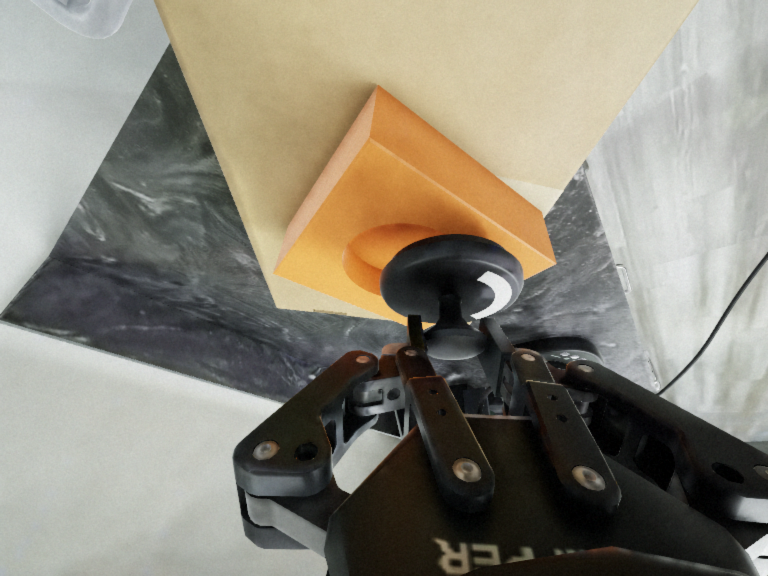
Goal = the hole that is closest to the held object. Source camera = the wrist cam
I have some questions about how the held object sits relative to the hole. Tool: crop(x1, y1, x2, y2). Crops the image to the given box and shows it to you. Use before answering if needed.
crop(250, 10, 700, 460)
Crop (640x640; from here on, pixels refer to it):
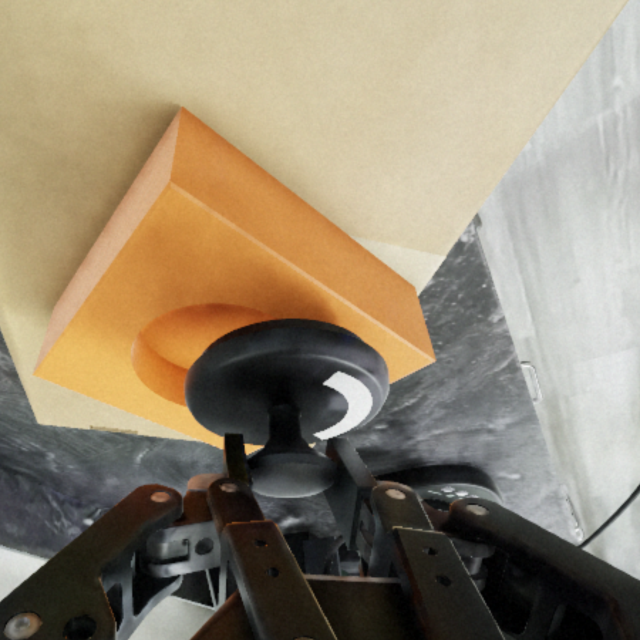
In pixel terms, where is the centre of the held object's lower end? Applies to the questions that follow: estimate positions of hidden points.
(281,374)
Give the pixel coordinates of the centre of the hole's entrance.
(217,365)
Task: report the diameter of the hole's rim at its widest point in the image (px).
176
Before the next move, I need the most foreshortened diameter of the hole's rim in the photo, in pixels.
107
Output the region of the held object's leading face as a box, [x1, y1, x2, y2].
[196, 318, 372, 413]
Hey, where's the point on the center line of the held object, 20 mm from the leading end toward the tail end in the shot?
(284,419)
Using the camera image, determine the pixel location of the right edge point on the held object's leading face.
(370,372)
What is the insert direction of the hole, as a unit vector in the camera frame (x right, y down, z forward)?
[0.07, -0.83, 0.55]
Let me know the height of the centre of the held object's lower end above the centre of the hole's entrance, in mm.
14.6
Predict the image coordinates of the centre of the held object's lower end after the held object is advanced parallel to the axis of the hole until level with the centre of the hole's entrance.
(280,345)
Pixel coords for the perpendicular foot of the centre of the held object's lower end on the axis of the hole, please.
(215,393)
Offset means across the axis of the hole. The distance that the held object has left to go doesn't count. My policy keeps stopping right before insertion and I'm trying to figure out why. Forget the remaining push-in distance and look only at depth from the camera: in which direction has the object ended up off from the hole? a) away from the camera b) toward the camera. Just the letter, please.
b
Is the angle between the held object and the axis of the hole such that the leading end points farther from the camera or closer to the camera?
closer
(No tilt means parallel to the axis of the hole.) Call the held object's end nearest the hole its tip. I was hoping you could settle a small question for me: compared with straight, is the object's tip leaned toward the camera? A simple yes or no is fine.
Yes
